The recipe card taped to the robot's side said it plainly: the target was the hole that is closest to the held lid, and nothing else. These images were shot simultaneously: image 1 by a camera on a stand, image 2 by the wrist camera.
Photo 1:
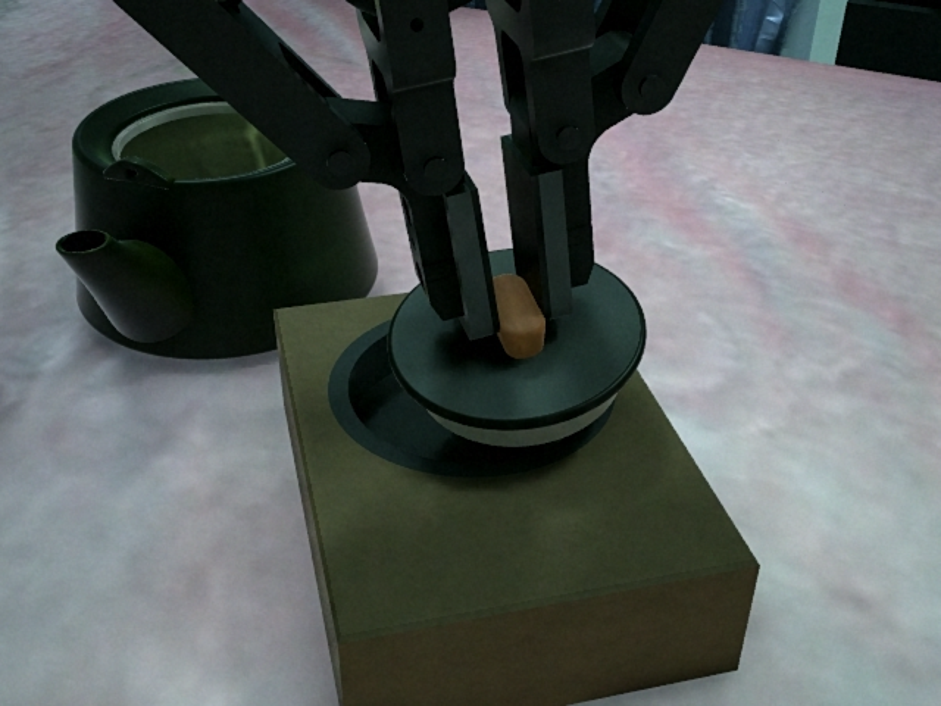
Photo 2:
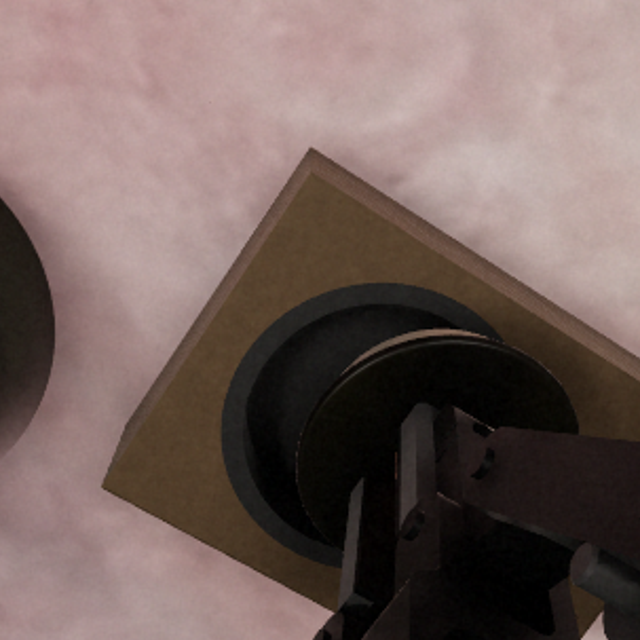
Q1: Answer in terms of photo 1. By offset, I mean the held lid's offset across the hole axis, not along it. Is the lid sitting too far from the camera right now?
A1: No
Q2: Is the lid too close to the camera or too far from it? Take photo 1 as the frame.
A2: Too close
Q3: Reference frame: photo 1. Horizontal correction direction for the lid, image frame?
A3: left
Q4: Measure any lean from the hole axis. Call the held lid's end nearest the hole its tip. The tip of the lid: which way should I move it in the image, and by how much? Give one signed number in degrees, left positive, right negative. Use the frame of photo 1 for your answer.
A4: 5°
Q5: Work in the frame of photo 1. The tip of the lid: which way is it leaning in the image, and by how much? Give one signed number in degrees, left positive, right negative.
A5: -5°
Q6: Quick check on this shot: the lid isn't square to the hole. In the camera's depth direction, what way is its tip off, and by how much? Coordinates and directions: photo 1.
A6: Away from the camera, 9°
